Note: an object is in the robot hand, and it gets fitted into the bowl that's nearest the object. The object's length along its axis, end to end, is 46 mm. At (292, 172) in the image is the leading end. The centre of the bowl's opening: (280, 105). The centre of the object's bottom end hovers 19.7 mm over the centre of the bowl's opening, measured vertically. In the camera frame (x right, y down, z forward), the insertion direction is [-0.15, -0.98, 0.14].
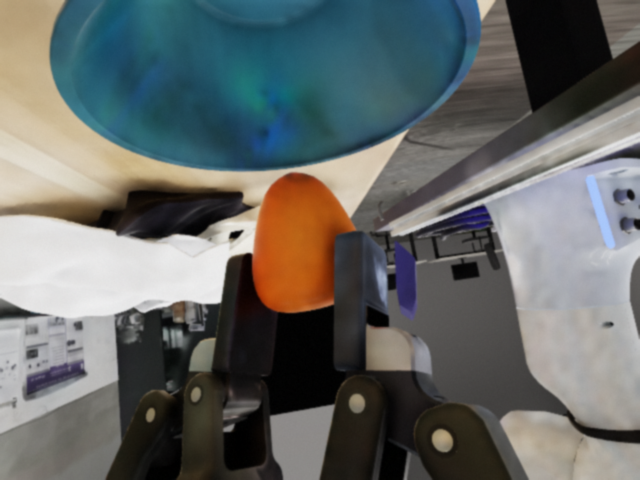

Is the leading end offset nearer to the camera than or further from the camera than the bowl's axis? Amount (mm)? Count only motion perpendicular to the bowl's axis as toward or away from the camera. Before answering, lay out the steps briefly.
Leading end at (292, 172), bowl at (280, 105)
Gap along the axis ≈ 19.7 mm
Pushed straight in, it lands at (284, 117)
Its miss has a component of 12.1 px further from the camera
Scale that way ≈ 1.48 px/mm
Offset = 12.1 / 1.48 = 8.2 mm
=> Further, 8.2 mm

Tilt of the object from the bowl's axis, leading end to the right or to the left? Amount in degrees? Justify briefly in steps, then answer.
Leading end at (292, 172)
30 mm back along its center line: (307, 260)
If it were straight, that would be at (305, 260)
The difference has a component of 2.3 px to the right
At about 3.05 px/mm, that's 2.3 / 3.05 = 0.8 mm
Its tail end leans asin(0.8 / 30) = 2° that way, so its leading end points to the left
=> Left, 2 degrees

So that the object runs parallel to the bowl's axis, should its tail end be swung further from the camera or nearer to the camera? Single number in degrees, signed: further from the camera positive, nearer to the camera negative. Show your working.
If it were straight, the object would be seen about 71° from end-on
It's seen about 75° from end-on
Its tail end leans 75 - 71 = 4° further from the camera, so its leading end points nearer to the camera
=> -4

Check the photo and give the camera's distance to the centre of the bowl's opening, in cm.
12.6 cm

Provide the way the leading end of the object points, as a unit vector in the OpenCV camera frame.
[-0.17, -0.98, 0.07]

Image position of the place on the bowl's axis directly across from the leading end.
(289, 164)
